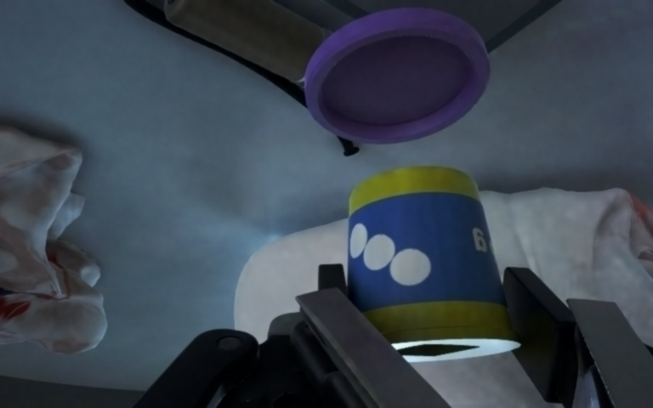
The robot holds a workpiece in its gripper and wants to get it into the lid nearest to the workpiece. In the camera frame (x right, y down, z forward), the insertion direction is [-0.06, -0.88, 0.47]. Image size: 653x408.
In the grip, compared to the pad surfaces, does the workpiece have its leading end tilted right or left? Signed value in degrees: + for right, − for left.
-2
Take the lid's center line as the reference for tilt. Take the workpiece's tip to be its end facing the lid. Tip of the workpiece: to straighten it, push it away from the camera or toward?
Away
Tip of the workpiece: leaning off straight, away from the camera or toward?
Toward
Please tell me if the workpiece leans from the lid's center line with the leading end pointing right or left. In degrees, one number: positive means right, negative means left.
2
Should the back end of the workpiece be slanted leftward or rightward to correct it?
It should be slanted rightward.
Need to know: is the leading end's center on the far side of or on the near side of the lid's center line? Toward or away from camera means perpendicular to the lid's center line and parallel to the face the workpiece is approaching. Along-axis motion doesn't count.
far side
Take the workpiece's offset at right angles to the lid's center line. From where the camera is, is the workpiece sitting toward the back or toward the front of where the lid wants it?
back
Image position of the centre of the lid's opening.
(396, 93)
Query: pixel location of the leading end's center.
(411, 192)
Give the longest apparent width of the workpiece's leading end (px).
128 px
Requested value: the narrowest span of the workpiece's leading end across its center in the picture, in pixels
47 px
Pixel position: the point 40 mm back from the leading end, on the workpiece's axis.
(426, 325)
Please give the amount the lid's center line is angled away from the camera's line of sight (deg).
52 degrees
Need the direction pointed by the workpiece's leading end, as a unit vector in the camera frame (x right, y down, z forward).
[-0.04, -0.93, 0.37]
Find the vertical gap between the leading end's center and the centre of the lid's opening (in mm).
18.4 mm
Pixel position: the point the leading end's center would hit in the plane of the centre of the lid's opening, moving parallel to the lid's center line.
(404, 141)
